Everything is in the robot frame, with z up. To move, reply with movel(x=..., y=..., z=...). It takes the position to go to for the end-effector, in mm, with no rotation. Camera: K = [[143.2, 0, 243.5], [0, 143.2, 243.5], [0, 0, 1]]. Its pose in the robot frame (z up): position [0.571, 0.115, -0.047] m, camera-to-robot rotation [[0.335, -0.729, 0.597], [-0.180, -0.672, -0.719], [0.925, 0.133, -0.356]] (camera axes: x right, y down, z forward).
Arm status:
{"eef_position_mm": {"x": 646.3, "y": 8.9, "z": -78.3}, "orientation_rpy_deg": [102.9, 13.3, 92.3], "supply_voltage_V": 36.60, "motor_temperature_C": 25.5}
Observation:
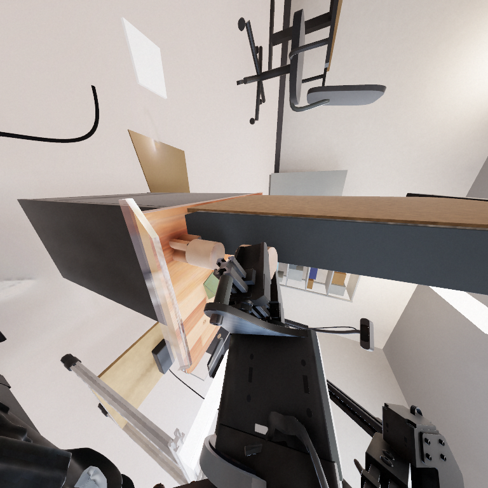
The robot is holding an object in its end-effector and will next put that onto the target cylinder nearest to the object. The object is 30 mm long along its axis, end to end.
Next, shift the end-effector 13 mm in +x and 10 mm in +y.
movel(x=659.3, y=18.9, z=-78.3)
